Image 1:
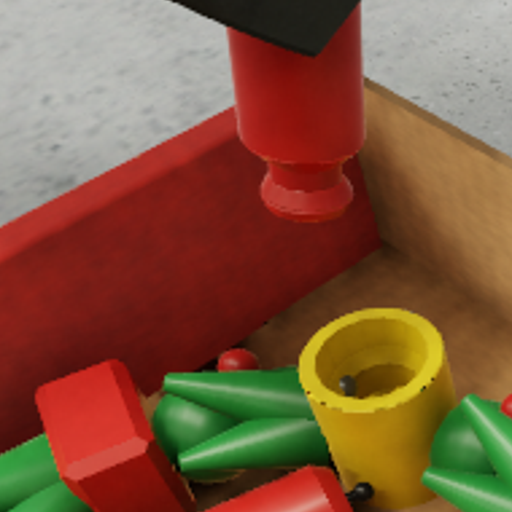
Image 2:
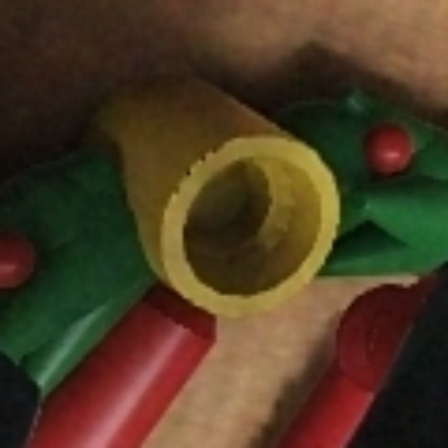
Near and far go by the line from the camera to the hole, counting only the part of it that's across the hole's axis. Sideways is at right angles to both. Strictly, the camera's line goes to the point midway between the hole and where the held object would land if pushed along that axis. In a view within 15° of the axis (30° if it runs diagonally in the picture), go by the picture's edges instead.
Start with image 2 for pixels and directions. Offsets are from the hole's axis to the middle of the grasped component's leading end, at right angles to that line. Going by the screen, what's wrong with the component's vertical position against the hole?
It's low
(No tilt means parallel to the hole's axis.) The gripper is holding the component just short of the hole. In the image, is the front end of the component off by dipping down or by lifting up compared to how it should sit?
down
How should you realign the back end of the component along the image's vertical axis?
Tilt it down
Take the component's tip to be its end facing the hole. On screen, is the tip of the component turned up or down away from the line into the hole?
down
